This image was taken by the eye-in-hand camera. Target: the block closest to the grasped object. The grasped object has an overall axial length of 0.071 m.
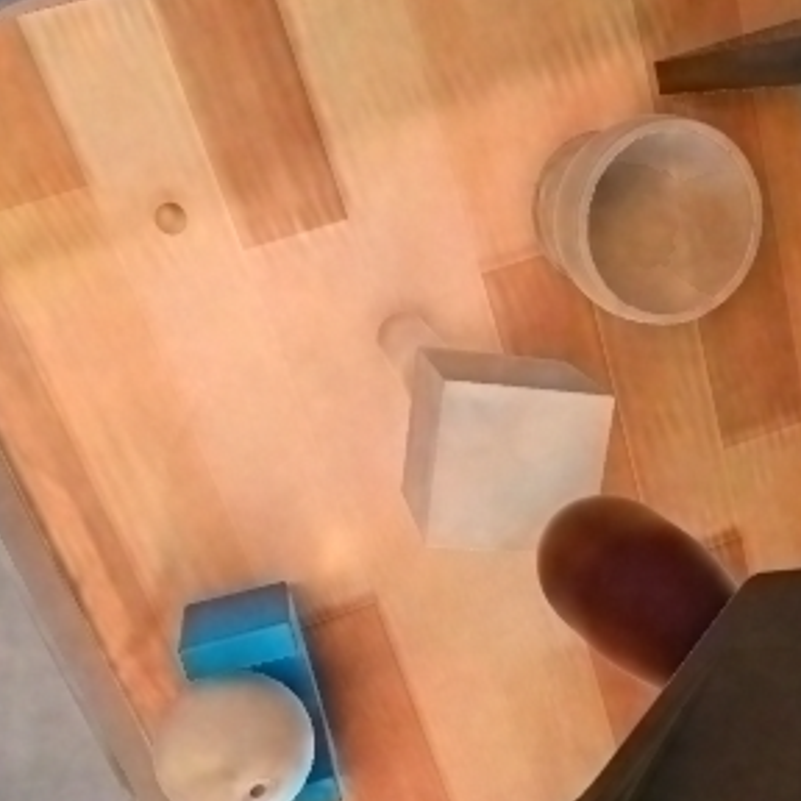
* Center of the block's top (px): (520, 472)
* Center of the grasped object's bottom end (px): (589, 549)
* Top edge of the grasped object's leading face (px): (588, 492)
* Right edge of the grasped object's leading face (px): (643, 543)
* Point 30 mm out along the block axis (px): (570, 533)
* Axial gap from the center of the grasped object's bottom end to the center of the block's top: 30.7 mm
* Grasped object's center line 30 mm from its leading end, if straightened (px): (664, 642)
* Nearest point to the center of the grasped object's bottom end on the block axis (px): (572, 535)
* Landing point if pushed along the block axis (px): (535, 484)
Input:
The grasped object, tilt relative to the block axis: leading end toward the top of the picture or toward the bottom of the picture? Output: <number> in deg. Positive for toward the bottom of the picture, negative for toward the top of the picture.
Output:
+3
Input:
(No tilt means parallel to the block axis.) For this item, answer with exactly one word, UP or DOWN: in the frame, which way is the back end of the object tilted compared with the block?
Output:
UP
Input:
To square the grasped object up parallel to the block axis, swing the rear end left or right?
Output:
Left
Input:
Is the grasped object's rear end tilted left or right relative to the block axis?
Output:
Right
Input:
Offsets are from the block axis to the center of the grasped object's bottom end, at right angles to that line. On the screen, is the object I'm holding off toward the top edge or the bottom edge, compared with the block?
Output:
bottom
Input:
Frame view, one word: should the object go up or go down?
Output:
up
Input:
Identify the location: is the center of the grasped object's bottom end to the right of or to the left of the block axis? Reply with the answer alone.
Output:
Right
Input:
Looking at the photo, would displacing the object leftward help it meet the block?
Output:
Yes
